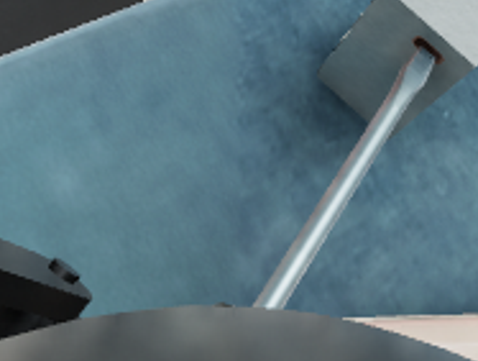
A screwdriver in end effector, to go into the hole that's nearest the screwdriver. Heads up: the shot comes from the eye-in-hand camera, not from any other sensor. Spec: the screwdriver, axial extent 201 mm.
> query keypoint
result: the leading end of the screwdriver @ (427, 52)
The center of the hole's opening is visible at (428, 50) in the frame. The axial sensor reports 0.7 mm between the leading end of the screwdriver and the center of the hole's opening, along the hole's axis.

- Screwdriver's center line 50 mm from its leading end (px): (355, 170)
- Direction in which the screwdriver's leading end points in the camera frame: [0.48, -0.66, 0.57]
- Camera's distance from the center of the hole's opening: 24.1 cm
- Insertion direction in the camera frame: [0.61, -0.66, 0.45]
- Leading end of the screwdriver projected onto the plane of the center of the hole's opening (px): (428, 51)
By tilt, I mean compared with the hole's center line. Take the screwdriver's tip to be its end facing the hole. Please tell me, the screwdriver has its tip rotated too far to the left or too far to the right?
Too far to the left.
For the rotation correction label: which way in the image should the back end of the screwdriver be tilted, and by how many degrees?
Left, 6°
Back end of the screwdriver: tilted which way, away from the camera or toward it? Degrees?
Toward the camera, 8°
